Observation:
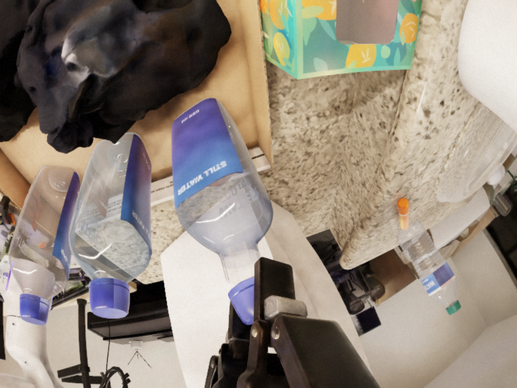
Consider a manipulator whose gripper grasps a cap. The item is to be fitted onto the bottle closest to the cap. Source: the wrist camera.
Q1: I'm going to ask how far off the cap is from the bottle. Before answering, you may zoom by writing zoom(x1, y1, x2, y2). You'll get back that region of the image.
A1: zoom(200, 230, 300, 330)
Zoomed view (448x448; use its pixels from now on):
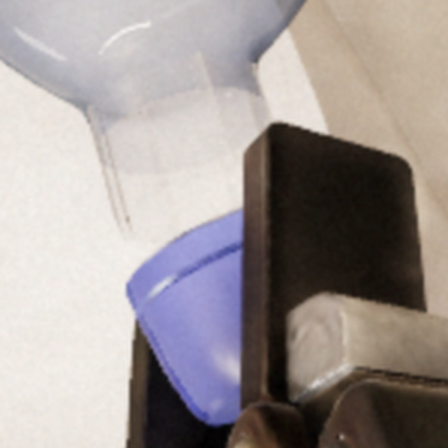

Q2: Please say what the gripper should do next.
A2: Swing the cap's back end 6.7° to the left, pivoting on its leading end. Shift the cap 1.9 mm to the left and 2.0 mm nearer to the camera. Then push it straight on.
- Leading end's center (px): [231, 246]
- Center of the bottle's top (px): [205, 207]
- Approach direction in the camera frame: [-0.29, -0.73, 0.62]
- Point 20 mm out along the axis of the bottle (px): [247, 342]
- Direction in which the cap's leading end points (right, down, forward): [-0.40, -0.70, 0.58]
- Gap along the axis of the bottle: 5.8 mm
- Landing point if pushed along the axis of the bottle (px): [219, 208]
